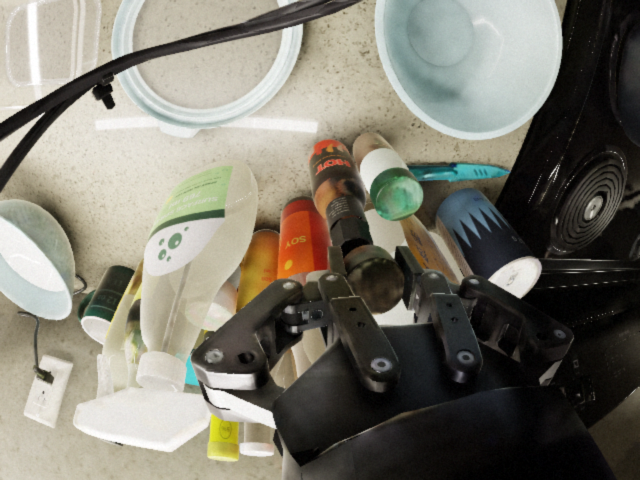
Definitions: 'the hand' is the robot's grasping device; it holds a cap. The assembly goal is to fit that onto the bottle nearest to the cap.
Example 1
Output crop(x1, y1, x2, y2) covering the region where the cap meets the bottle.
crop(300, 190, 440, 330)
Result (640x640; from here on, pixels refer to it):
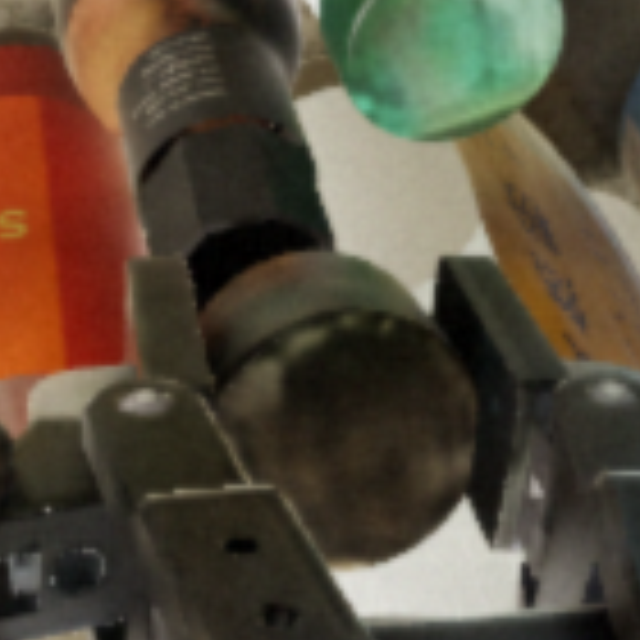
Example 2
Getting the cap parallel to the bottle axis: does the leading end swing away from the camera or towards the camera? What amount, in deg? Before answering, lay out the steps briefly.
If it were straight, the cap would be seen about 48° from end-on
It's seen about 24° from end-on
Its rear end leans 48 - 24 = 24° towards the camera, so its leading end points away from the camera
So: 24 degrees towards
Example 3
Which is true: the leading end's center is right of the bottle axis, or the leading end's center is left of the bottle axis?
Right
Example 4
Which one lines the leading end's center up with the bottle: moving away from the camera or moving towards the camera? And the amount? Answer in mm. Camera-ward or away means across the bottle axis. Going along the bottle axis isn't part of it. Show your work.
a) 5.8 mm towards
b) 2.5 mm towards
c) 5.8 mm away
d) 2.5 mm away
Leading end at (309, 372), bottle at (252, 283)
Gap along the axis ≈ 25.1 mm
Pushed straight on, it lands at (274, 247)
Its miss has a component of 28.9 px towards the camera
Scale that way ≈ 4.96 px/mm
Offset = 28.9 / 4.96 = 5.8 mm
So: c
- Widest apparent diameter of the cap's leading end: 256 px
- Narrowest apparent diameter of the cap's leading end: 233 px
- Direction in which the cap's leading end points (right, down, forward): [-0.01, -0.26, 0.96]
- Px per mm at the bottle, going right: 6.8
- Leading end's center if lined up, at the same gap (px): (284, 409)
